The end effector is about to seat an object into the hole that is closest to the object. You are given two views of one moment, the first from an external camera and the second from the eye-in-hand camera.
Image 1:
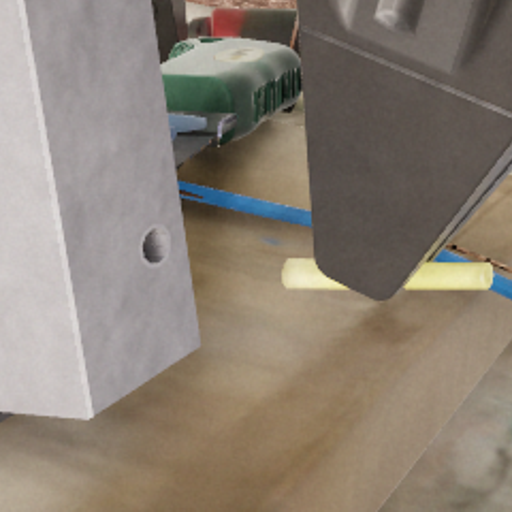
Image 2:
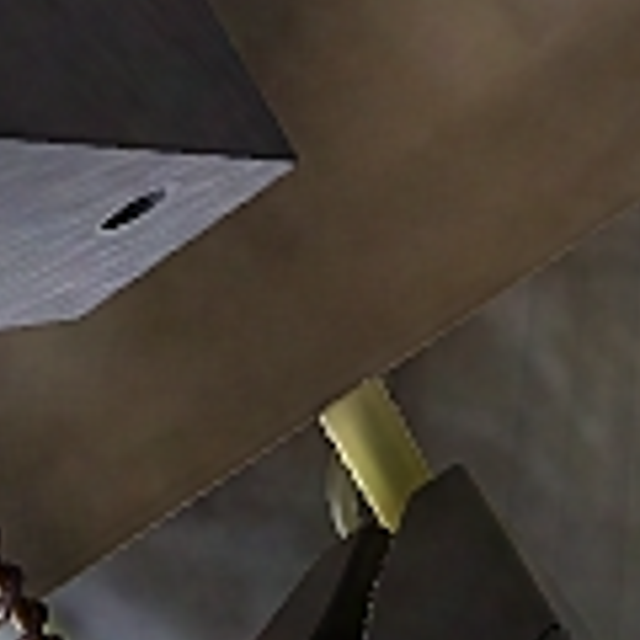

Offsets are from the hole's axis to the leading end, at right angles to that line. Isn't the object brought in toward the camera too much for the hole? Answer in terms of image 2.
No
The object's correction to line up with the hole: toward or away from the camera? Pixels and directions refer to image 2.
Toward
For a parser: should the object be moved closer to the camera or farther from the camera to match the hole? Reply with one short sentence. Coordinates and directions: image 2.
It should be moved closer to the camera.
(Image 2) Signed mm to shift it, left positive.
6.2 mm
